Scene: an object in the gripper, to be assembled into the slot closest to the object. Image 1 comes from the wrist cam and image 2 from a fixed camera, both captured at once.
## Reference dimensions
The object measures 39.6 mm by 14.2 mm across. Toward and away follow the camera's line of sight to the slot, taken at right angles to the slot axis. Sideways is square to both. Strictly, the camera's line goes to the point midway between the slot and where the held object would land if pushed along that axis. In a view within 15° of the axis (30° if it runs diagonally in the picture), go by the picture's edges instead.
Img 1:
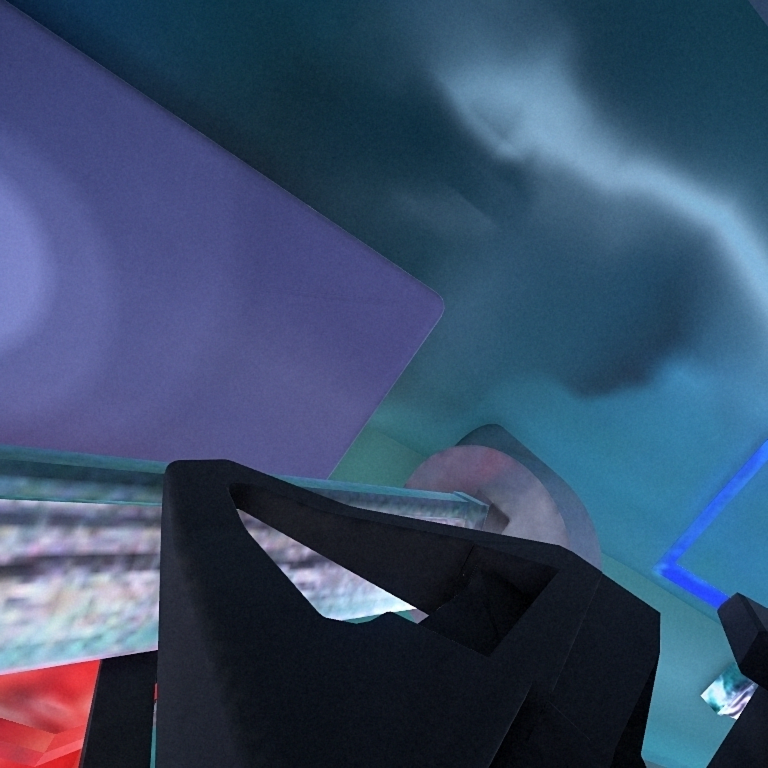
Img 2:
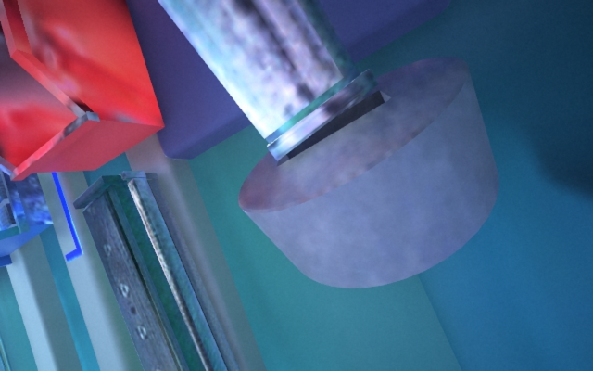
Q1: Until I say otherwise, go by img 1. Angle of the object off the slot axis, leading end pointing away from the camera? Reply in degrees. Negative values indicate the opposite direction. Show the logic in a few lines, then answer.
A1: Leading end at (462, 548)
50 mm back along its center line: (359, 551)
If it were straight, that would be at (370, 557)
The difference has a component of 11.5 px farther from the camera
At about 2.31 px/mm, that's 11.5 / 2.31 = 5.0 mm
Its tail end leans asin(5.0 / 50) = 6° that way, so its leading end points closer to the camera
Answer: -6
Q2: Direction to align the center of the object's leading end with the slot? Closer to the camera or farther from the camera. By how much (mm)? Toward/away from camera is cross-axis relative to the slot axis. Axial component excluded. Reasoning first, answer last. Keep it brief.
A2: Img 1: leading end at (462, 548), slot at (464, 546)
Img 2: leading end at (322, 123), slot at (326, 129)
Let g be the gap along the axis, d the offset away from img 1's camera, and s the offset downward in img 1
s ≈ 0.7 mm
In img 1 it looks 1.2 mm out along the axis: 0.53 g + 0.85 d = 1.2
In img 2 it looks 2.4 mm out along the axis: 0.97 g + 0.19 d - 0.16 s = 2.4
Solving: g = 2.6 mm, d = -0.2 mm
Answer: farther, 0.2 mm
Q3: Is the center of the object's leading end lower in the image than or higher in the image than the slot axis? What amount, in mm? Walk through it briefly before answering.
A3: Leading end at (462, 548), slot at (464, 546)
Gap along the axis ≈ 2.7 mm
Pushed straight in, it lands at (465, 548)
Its miss has a component of 1.9 px down in the image
Scale that way ≈ 2.79 px/mm
Offset = 1.9 / 2.79 = 0.7 mm
Answer: lower, 0.7 mm
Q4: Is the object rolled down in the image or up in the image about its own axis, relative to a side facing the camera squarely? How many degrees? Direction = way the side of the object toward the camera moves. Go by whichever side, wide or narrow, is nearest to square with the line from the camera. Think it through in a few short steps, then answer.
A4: Across its leading end, its midline runs from (447, 598) to (476, 499)
Square to the camera, that would run from (467, 607) to (456, 495)
So it's rolled about 28° down in the image
Answer: down, 28°
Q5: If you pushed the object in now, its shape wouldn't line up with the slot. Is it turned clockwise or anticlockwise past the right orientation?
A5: It's turned anticlockwise past it.
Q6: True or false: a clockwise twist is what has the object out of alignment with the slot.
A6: False
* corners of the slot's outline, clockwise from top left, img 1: (478, 489), (511, 519), (450, 604), (424, 569)
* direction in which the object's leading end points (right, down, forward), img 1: [0.76, 0.25, 0.61]
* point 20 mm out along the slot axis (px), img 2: (295, 76)
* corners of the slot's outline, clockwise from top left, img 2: (283, 150), (379, 89), (392, 98), (275, 167)
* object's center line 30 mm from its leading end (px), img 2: (268, 42)
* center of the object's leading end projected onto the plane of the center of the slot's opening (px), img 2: (326, 130)
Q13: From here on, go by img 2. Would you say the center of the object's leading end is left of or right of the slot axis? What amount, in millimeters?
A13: left, 0.4 mm
